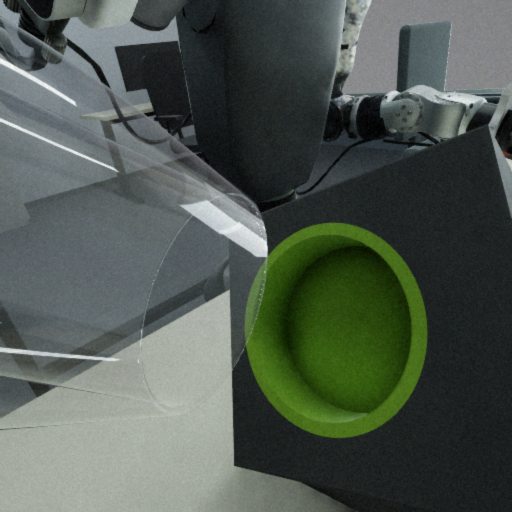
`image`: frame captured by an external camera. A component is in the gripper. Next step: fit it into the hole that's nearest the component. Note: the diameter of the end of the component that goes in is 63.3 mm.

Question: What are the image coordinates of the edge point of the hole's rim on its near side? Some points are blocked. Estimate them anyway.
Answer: [411, 333]
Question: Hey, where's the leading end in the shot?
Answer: [193, 293]
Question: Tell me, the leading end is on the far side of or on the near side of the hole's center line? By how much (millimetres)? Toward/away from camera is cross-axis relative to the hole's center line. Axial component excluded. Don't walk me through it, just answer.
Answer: Far side, 3.9 mm
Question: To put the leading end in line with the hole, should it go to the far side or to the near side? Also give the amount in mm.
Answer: Near side, 3.9 mm
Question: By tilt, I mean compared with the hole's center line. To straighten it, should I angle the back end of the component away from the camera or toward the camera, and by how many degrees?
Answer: Toward the camera, 8 degrees
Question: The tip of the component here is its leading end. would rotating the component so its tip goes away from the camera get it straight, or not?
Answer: yes
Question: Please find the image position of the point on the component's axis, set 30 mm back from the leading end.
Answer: [71, 255]
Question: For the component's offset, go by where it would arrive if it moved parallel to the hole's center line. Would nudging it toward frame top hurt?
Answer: Yes
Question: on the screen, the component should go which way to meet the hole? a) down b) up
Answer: a
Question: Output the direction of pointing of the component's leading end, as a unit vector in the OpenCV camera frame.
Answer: [0.75, 0.33, 0.57]
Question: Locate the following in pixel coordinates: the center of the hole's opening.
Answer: [318, 323]
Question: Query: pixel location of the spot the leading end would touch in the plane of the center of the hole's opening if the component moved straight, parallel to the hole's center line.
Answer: [310, 306]
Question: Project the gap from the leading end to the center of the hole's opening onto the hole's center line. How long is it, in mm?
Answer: 52.3 mm
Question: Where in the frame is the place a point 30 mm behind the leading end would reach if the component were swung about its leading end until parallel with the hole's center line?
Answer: [71, 279]
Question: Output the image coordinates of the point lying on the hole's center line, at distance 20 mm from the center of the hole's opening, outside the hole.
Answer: [282, 321]
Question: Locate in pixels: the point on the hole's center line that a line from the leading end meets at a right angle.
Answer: [200, 317]
